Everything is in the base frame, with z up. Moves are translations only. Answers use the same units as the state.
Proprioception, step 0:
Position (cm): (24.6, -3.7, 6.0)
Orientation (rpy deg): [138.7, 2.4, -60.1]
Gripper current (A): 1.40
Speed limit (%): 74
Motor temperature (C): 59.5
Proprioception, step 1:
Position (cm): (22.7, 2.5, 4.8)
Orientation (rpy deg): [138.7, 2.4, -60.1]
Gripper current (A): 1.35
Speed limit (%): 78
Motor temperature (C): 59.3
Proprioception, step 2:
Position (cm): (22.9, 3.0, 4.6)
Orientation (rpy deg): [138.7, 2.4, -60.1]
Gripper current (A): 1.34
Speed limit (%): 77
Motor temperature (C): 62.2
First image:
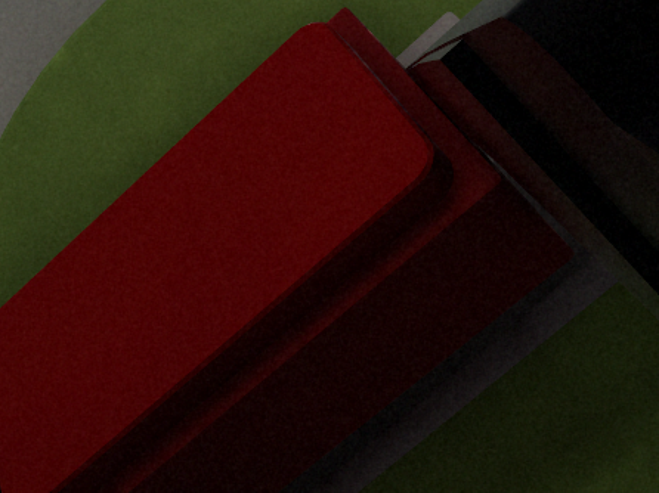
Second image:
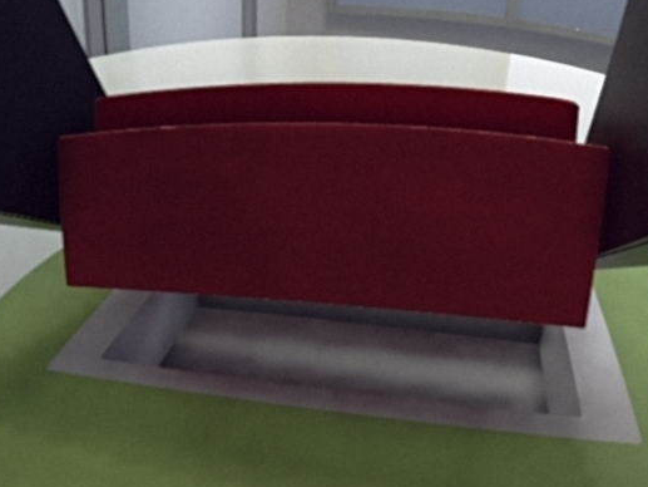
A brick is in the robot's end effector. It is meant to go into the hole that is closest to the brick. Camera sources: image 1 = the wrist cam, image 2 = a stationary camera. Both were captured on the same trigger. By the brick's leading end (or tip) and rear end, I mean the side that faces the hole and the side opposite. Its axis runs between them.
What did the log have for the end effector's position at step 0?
(24.6, -3.7, 6.0)
